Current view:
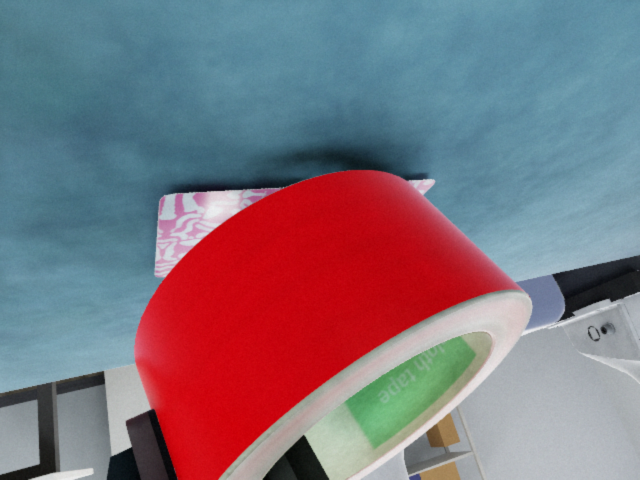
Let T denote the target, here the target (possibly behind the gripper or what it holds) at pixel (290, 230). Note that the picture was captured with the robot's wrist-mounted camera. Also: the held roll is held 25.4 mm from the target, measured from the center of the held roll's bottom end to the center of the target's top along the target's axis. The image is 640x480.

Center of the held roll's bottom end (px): (299, 301)
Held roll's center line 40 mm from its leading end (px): (370, 410)
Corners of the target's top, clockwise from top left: (159, 196), (438, 179), (366, 250), (155, 278)
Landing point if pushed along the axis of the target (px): (280, 230)

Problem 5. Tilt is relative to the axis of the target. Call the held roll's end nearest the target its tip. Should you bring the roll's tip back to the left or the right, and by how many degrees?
The right, 16.4°

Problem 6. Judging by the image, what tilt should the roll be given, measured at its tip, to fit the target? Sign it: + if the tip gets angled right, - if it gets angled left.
16.4°

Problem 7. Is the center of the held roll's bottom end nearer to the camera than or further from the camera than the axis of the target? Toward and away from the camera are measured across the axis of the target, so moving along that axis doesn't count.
Nearer

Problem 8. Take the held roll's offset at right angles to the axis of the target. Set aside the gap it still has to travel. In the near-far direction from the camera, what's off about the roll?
It's too near the camera.

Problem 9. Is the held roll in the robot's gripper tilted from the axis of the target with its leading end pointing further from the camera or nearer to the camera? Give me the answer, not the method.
Further

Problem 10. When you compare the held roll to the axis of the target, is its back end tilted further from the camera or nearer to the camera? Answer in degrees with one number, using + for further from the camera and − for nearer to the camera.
-16.4

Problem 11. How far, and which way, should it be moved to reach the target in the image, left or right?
3.3 mm right
